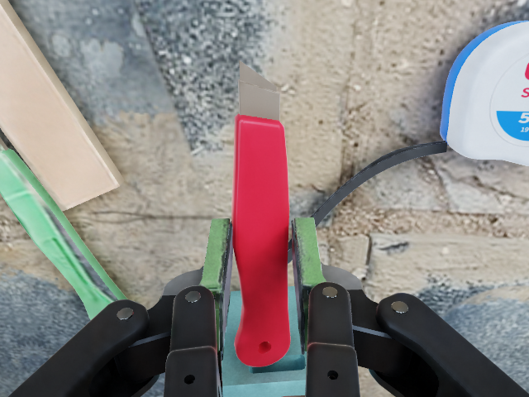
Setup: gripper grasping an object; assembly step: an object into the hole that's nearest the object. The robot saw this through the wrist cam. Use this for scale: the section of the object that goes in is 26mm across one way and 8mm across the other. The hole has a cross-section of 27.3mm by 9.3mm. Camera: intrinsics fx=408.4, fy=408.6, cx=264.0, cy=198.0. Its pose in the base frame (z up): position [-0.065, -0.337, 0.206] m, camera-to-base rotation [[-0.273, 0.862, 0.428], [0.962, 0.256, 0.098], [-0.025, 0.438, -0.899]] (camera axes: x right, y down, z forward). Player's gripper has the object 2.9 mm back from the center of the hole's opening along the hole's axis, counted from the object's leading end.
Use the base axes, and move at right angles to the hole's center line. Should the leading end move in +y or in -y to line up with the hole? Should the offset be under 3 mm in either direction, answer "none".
+y

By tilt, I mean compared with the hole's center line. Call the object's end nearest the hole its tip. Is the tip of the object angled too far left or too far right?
Too far left

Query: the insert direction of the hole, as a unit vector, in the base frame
[0.93, 0.38, 0.00]

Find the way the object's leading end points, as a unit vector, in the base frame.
[0.96, 0.29, -0.06]

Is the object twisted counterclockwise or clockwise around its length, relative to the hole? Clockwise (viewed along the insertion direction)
counterclockwise

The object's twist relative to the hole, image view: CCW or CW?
CCW

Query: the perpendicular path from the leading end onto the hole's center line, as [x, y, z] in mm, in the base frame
[-2.5, 6.0, -0.8]

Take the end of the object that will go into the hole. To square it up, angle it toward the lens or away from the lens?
Toward the lens

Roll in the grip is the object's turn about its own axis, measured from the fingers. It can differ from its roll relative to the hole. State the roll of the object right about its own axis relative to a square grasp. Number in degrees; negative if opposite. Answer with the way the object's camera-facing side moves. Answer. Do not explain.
13

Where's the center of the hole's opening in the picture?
(277, 363)

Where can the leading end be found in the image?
(262, 361)

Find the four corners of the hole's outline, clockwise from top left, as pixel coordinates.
(249, 358), (304, 354), (306, 369), (248, 373)

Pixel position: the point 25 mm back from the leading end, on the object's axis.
(261, 323)

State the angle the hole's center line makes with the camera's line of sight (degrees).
42

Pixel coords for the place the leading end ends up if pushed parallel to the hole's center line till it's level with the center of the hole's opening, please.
(263, 365)

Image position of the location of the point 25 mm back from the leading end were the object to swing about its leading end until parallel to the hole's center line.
(256, 321)

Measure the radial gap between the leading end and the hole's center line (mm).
6.6
